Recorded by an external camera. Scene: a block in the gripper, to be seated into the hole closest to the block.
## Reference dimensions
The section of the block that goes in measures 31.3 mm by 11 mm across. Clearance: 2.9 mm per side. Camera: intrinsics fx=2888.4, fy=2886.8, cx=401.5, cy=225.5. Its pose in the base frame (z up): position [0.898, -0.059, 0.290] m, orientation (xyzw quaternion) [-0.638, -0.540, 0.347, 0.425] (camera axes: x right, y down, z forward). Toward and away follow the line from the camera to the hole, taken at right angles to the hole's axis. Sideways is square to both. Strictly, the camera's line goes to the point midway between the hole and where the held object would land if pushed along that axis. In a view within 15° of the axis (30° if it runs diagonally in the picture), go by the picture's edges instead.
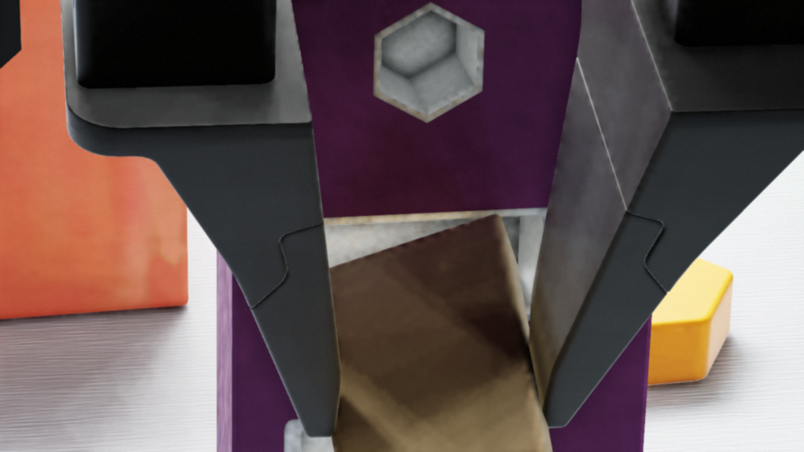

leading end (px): (410, 268)
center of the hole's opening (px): (422, 270)
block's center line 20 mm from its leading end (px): (431, 350)
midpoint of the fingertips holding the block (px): (423, 418)
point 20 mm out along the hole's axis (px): (447, 326)
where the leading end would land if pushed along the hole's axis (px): (404, 256)
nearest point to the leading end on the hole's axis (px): (428, 283)

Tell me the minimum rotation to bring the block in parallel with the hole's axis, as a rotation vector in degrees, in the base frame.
[0, -12, 1]

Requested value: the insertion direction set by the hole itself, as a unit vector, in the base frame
[-1.00, 0.00, 0.00]

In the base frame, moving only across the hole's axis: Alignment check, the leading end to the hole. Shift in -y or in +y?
+y

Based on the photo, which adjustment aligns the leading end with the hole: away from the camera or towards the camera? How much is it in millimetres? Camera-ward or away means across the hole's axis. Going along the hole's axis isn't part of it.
3.5 mm away

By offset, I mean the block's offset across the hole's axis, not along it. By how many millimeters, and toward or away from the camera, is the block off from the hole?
3.5 mm toward the camera.

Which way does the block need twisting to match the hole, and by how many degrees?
Clockwise, 20°

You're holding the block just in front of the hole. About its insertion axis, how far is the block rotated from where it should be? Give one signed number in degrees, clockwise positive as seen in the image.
-20°

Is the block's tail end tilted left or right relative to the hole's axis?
left

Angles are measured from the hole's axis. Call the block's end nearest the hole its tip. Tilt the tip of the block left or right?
Left

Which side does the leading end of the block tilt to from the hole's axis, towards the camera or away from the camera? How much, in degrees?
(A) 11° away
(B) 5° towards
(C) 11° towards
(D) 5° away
C

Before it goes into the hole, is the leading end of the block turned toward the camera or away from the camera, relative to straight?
toward

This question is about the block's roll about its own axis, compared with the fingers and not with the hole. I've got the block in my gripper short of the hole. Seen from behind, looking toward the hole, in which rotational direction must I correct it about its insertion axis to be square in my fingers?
Clockwise
